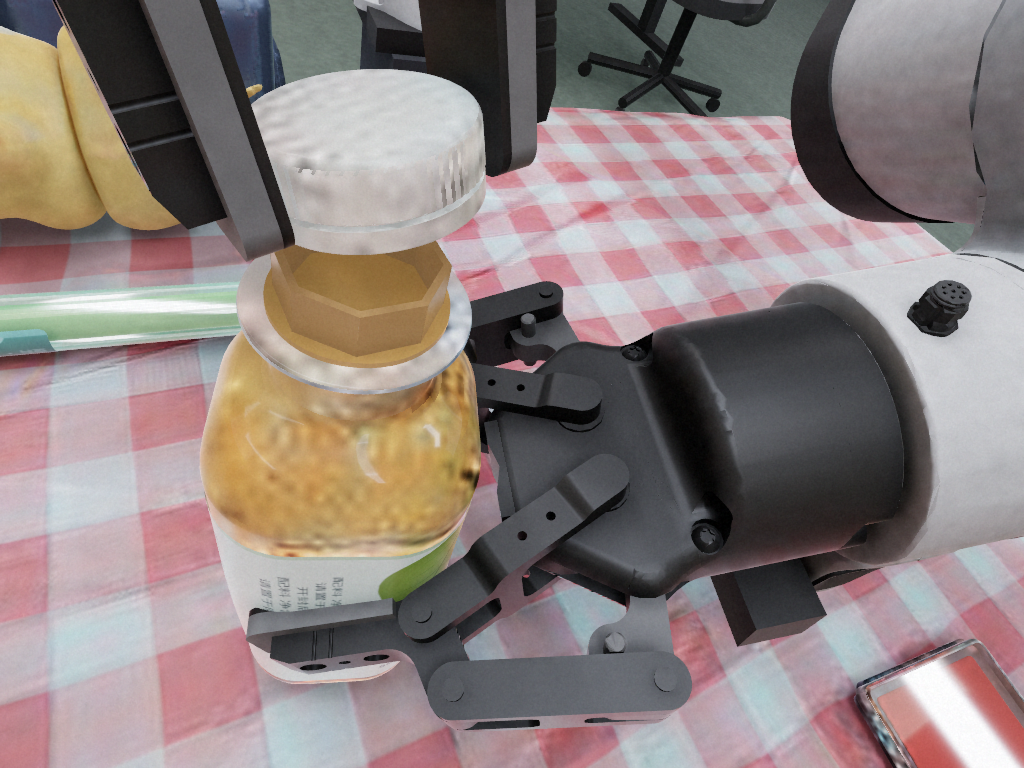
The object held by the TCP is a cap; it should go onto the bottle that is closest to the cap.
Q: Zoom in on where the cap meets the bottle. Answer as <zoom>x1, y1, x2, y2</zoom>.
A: <zoom>200, 50, 520, 370</zoom>
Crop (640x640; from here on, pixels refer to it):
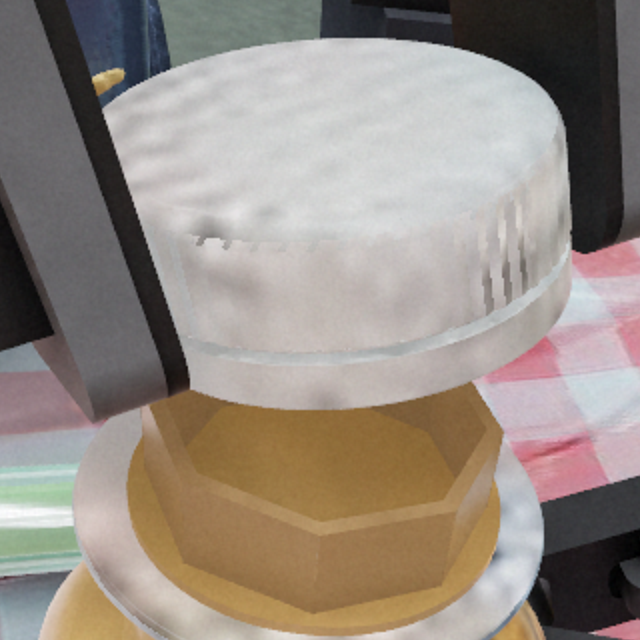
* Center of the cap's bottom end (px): (352, 286)
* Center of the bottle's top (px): (328, 408)
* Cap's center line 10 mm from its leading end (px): (330, 163)
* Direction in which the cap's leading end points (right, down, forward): [0.00, 0.69, 0.72]
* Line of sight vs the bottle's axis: 50 degrees
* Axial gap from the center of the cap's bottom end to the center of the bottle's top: 10.3 mm
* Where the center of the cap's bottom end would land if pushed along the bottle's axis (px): (343, 387)

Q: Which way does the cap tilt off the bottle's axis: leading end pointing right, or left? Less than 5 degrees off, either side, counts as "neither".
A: Right

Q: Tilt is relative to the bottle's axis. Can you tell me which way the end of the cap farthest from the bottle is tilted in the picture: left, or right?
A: Left

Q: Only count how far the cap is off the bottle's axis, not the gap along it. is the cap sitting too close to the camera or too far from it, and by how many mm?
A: too far from the camera, 3.0 mm

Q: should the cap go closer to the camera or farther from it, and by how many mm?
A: closer to the camera, 3.0 mm

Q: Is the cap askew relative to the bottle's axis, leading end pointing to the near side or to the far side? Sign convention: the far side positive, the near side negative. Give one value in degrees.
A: -6

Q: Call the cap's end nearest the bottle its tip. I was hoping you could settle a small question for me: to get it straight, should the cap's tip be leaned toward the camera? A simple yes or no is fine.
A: No
